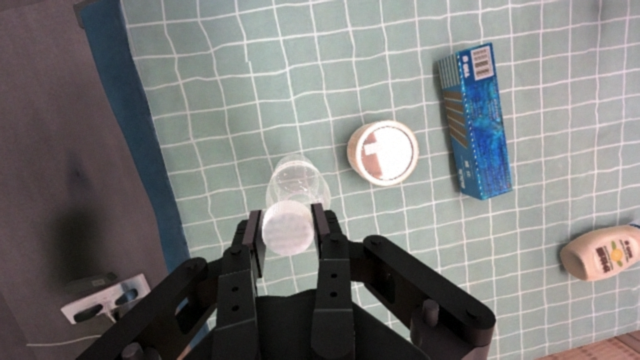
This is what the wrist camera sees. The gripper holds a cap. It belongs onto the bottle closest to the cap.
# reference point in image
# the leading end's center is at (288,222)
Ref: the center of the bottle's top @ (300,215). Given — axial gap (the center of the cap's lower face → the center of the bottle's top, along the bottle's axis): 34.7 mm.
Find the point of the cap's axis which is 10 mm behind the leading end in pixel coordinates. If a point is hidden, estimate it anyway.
(288,231)

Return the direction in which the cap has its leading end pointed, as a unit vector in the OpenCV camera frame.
[-0.10, -0.36, 0.93]

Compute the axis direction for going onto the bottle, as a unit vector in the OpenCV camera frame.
[-0.11, -0.17, 0.98]

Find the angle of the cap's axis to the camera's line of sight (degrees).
30

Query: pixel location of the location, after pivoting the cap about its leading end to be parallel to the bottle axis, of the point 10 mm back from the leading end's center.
(288,227)

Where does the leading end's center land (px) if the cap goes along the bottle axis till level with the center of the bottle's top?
(288,207)

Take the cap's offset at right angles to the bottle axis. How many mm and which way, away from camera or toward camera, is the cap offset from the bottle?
6.5 mm toward the camera.

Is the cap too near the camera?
Yes

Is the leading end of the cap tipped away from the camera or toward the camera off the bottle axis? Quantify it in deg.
12° toward

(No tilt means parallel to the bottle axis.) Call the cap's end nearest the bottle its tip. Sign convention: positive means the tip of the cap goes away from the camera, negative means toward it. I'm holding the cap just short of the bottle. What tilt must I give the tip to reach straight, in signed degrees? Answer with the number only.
12

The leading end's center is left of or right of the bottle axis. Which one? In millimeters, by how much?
8.6 mm left

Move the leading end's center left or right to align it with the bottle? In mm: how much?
8.6 mm right
